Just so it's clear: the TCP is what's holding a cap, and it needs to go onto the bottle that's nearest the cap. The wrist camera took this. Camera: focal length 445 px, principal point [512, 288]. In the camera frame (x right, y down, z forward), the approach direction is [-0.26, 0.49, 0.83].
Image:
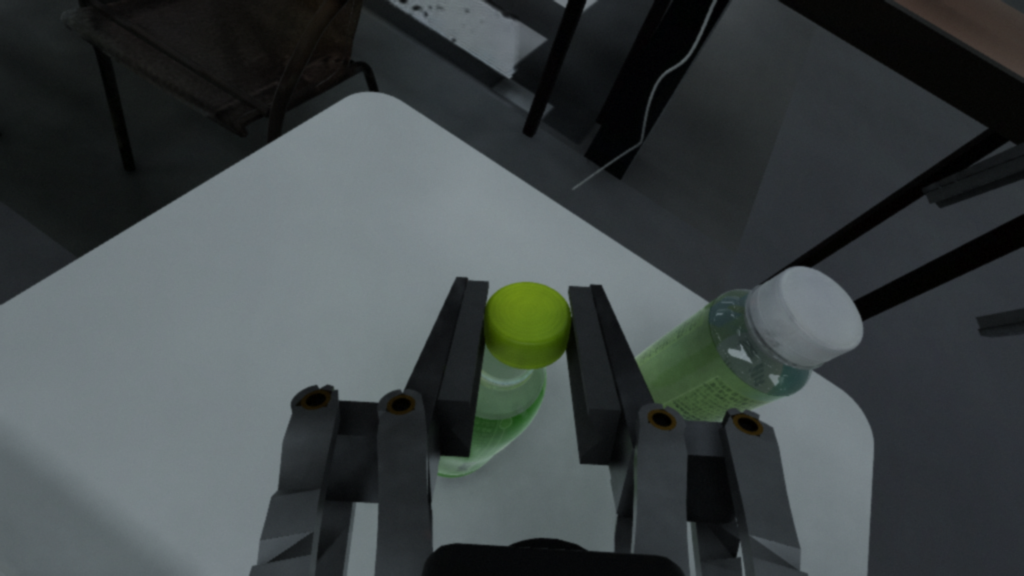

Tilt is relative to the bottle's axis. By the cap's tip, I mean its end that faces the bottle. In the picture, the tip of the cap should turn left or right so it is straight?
left
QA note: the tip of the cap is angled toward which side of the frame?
Right
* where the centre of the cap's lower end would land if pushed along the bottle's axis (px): [515, 349]
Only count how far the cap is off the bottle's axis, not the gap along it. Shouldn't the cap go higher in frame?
Yes
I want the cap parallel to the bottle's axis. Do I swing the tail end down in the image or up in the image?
down
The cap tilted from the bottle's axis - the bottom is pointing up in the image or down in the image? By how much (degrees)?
14° down
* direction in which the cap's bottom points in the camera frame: [-0.03, 0.71, 0.70]
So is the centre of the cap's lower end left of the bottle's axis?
no
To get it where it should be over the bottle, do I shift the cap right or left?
left
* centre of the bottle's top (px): [510, 337]
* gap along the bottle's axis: 14.3 mm
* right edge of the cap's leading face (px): [568, 332]
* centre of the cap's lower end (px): [526, 334]
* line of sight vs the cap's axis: 39°
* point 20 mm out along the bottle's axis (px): [525, 315]
